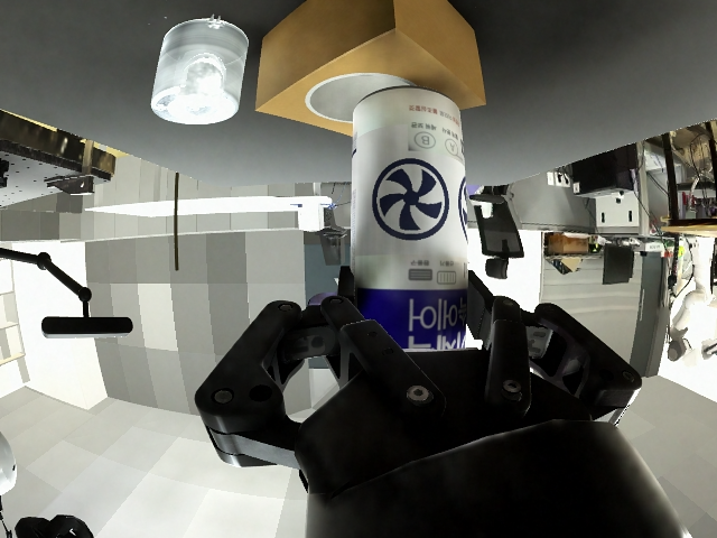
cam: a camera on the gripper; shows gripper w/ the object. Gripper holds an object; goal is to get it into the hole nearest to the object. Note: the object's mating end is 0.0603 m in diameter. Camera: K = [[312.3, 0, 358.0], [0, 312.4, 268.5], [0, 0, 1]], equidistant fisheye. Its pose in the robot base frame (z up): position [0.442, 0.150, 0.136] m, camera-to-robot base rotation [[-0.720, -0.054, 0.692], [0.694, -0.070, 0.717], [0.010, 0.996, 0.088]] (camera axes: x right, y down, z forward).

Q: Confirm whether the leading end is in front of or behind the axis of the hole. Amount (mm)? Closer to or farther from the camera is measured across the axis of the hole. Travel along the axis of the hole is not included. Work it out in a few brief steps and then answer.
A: Leading end at [406, 112], hole at [365, 102]
Gap along the axis ≈ 5.9 mm
Pushed straight in, it lands at [406, 103]
Its miss has a component of 2.3 px away from the viewer
Scale that way ≈ 0.72 px/mm
Offset = 2.3 / 0.72 = 3.2 mm
Final answer: Behind, 3.2 mm
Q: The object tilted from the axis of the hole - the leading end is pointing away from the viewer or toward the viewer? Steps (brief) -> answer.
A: If it were straight, the object would be seen about 67° from end-on
It's seen about 60° from end-on
Its back end leans 67 - 60 = 7° toward the viewer, so its leading end points away from the viewer
Final answer: Away
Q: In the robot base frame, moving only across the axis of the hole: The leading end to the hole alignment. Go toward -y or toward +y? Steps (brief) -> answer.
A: Move to the right ≈ -22.9 mm, along [-0.78, 0.62, 0.00]
Move away from the viewer ≈ -3.2 mm, along [0.62, 0.78, 0.00]
y: -22.9 × 0.62 + -3.2 × 0.78 = -16.7 mm
Final answer: -y
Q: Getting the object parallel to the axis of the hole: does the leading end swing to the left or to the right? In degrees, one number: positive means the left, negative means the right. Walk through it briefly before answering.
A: Leading end at [406, 112]
50 mm back along its center line: [408, 195]
If it were straight, that would be at [409, 197]
The difference has a component of 1.3 px to the left
At about 1.86 px/mm, that's 1.3 / 1.86 = 0.7 mm
Its back end leans asin(0.7 / 50) = 1° that way, so its leading end points to the right
Final answer: 1
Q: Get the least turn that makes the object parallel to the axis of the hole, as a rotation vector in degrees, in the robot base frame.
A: [-5, 3, 0]
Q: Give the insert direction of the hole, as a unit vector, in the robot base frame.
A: [0.00, 0.00, -1.00]
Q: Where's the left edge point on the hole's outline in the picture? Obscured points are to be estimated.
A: [311, 106]
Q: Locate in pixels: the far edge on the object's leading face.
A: [404, 134]
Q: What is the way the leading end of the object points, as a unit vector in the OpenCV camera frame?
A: [0.02, -1.00, 0.02]
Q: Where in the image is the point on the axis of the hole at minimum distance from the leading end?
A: [365, 111]
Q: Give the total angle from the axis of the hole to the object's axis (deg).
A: 6°
